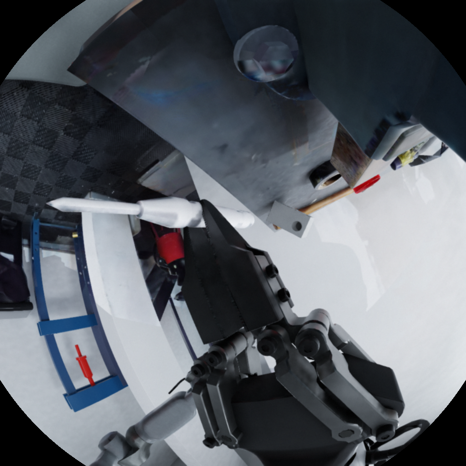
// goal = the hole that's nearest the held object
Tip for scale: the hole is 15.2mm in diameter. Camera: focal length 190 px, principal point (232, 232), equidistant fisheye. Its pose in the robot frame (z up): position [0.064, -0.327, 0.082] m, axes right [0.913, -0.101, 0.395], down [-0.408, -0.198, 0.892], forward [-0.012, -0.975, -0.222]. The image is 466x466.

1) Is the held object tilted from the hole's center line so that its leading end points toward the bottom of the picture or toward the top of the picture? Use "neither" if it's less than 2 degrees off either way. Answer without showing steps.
neither

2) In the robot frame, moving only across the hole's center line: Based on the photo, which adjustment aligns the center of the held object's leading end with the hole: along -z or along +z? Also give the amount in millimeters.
+z, 5 mm

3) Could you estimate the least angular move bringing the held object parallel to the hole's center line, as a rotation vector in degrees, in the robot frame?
[-2, -1, 6]

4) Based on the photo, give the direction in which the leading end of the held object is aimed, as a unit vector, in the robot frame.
[0.42, -0.91, -0.03]

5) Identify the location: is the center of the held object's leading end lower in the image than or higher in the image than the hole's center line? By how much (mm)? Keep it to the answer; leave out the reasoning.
higher, 5 mm

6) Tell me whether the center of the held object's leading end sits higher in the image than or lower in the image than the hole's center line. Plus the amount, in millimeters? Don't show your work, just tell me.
higher, 5 mm
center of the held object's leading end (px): (249, 220)
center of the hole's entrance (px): (296, 226)
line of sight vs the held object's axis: 22.8 degrees
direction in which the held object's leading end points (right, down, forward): [0.46, -0.02, 0.89]
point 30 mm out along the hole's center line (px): (291, 226)
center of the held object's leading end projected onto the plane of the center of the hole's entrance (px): (296, 222)
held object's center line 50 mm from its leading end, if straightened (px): (205, 218)
